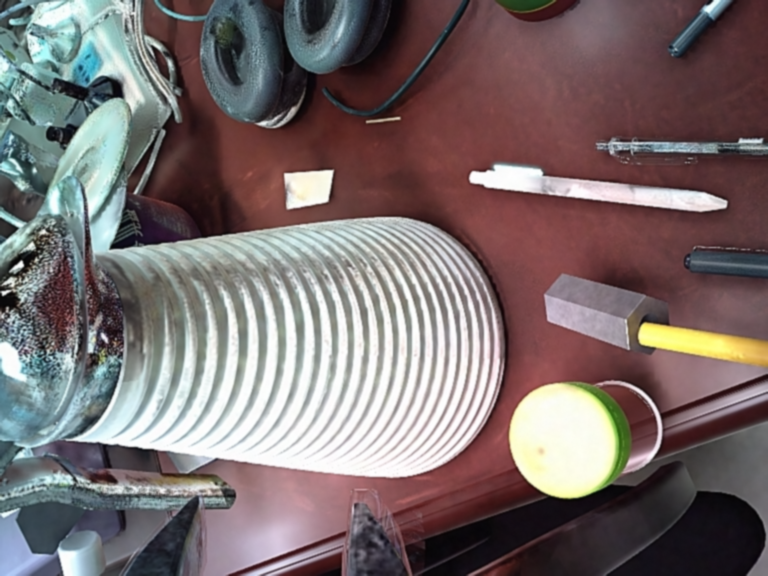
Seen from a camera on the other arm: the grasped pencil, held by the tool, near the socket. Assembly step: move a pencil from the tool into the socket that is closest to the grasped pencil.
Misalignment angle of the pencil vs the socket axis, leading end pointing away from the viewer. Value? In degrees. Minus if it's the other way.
-11.7
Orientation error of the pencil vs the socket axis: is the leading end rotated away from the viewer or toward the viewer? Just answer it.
Toward
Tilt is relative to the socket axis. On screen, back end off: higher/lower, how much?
Higher, 7.7°
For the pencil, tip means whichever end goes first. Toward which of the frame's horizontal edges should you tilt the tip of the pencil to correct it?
Toward the top edge
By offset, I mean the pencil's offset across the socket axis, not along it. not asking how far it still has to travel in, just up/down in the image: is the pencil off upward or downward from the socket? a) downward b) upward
a
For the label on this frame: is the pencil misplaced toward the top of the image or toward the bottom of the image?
Bottom
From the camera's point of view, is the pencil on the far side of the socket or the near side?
The near side
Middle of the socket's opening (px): (648, 325)
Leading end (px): (644, 333)
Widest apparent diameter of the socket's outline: 26 px
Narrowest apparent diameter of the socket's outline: 18 px
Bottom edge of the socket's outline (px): (644, 338)
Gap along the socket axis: 2.9 mm
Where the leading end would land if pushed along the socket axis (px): (639, 332)
